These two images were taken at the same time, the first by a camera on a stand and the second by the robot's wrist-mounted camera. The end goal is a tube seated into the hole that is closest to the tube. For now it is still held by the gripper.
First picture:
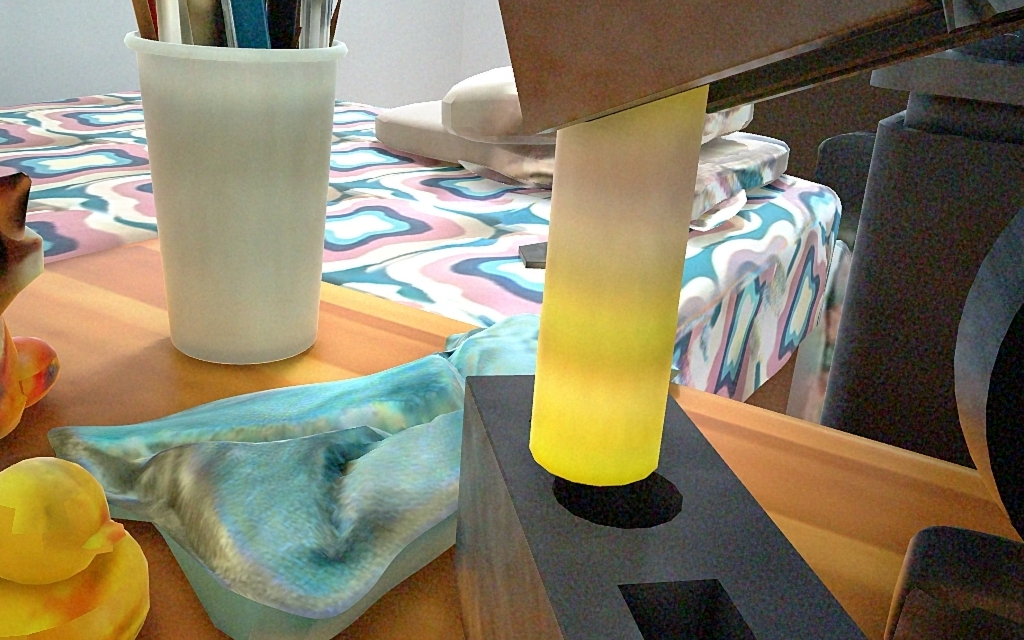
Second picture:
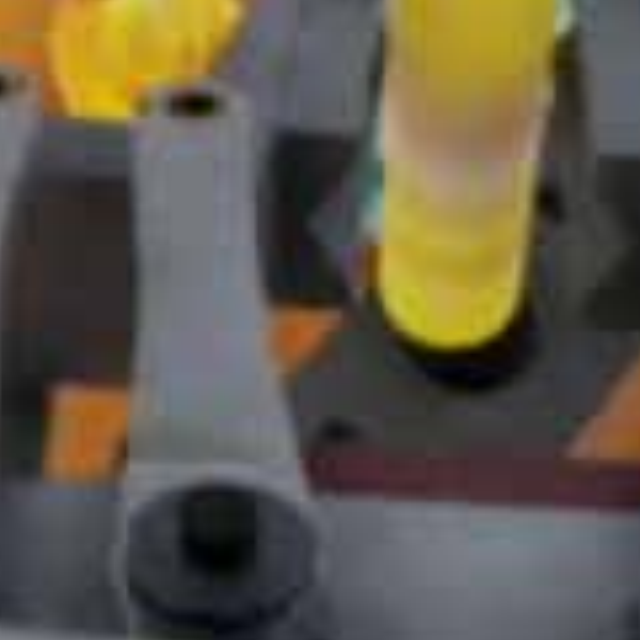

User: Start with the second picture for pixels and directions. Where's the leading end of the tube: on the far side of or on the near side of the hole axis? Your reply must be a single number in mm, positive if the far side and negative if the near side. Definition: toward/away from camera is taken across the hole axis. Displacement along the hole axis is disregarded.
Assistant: 3
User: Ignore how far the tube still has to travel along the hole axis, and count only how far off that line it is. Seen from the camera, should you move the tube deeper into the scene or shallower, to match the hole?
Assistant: Shallower
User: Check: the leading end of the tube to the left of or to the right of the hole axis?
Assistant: Left
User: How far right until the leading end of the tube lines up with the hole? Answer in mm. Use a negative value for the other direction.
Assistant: 4
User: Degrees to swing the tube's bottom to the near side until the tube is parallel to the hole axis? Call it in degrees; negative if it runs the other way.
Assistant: 1.2
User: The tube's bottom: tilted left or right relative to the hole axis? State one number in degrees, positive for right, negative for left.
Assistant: 1.4
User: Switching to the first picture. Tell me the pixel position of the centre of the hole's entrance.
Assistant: (617, 493)
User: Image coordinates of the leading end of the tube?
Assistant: (593, 453)
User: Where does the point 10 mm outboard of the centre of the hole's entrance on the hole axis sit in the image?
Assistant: (623, 441)
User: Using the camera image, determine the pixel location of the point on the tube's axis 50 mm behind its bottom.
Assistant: (626, 165)
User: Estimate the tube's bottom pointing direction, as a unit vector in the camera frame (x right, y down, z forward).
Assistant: [-0.07, 0.93, 0.37]
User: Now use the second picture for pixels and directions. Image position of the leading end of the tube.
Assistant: (449, 290)
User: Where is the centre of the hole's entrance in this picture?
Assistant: (470, 333)
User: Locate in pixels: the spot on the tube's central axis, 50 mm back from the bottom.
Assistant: (467, 88)
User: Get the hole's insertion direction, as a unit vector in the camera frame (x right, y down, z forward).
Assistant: [-0.13, 0.67, 0.73]
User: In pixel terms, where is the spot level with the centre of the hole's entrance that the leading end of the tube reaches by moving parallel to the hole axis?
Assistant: (446, 317)
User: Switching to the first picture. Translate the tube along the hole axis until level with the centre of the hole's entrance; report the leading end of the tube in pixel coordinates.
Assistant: (589, 493)
